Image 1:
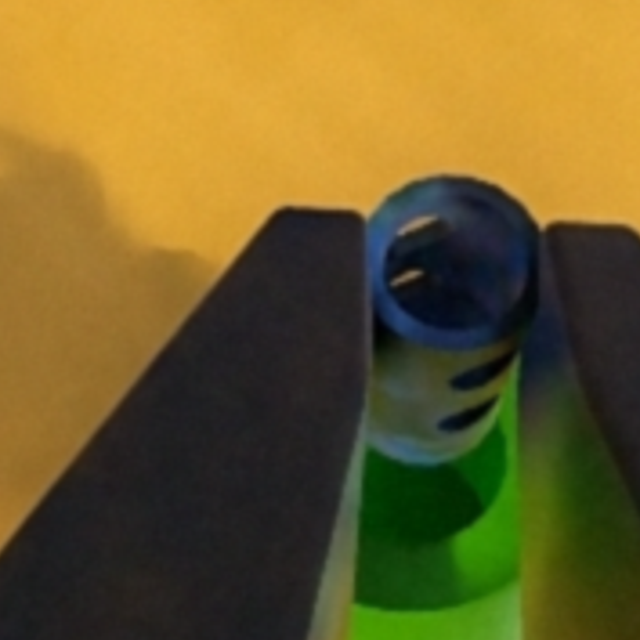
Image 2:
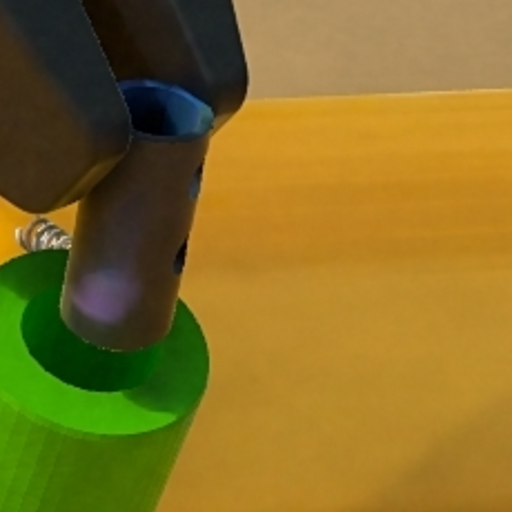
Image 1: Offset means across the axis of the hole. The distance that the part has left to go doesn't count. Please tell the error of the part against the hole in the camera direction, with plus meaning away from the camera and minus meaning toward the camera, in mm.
+2 mm

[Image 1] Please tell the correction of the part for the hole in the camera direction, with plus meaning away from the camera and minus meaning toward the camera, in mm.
-2 mm

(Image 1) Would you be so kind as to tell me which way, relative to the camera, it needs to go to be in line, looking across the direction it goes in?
Toward the camera

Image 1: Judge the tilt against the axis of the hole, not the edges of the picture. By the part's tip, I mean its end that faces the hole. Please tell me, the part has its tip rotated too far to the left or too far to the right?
Too far to the left.

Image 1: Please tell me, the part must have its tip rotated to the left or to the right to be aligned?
To the right.

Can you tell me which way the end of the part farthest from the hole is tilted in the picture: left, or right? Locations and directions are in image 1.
Right

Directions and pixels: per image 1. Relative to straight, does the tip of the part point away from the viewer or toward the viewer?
away
